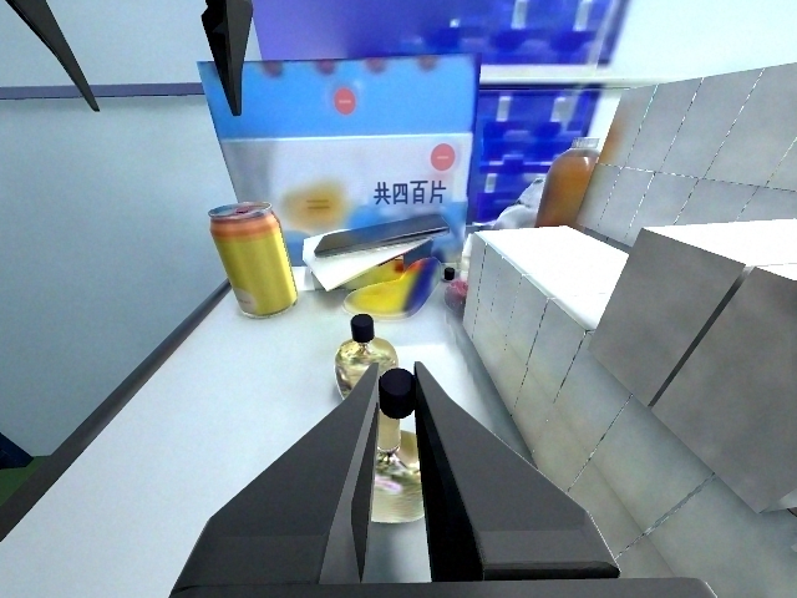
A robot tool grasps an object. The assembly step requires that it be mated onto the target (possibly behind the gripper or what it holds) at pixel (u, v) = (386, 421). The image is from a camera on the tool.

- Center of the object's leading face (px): [397, 403]
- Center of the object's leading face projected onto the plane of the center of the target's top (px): [398, 416]
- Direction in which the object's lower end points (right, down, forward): [0.00, 0.84, 0.55]
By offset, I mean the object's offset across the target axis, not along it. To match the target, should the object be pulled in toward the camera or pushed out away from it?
Pulled in
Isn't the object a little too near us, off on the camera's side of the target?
No
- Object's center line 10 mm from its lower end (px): [397, 387]
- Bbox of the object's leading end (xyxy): [379, 388, 415, 420]
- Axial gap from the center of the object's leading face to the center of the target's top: 9 mm
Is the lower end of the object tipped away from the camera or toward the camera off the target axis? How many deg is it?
Away, 1 deg
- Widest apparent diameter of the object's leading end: 37 px
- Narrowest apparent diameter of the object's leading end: 31 px
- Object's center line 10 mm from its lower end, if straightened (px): [396, 386]
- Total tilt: 2 deg
